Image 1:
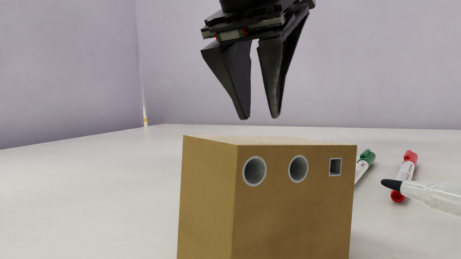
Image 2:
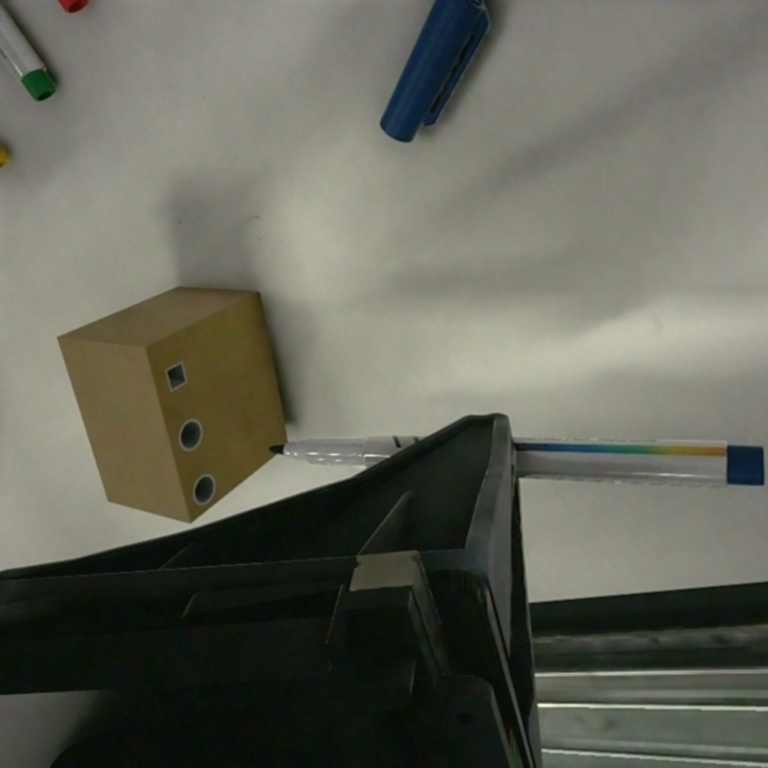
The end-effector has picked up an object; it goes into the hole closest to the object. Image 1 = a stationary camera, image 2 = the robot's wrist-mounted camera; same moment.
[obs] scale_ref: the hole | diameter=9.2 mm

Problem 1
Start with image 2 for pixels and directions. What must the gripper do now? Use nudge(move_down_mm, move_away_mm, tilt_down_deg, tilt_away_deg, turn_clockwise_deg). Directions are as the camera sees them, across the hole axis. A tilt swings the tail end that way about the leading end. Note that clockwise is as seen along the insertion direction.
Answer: nudge(0.2, 2.2, 7, 0, 0)
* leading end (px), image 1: (381, 181)
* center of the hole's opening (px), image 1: (298, 168)
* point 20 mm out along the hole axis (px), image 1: (339, 178)
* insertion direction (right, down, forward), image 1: [-0.56, -0.07, 0.83]
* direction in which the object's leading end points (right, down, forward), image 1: [-0.64, -0.14, 0.76]
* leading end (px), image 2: (269, 449)
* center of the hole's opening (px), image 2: (190, 435)
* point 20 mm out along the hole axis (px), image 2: (236, 443)
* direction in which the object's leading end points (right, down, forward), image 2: [-0.88, 0.02, 0.47]
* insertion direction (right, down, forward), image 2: [-0.87, -0.11, 0.48]
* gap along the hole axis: 34.8 mm
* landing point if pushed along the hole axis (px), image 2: (186, 433)
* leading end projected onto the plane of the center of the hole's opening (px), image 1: (301, 164)
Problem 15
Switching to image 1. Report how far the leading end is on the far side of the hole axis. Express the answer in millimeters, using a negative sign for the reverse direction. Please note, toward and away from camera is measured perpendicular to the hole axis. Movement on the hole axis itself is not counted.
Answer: 1.1
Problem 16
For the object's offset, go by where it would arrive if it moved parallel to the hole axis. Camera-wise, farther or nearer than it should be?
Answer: Farther
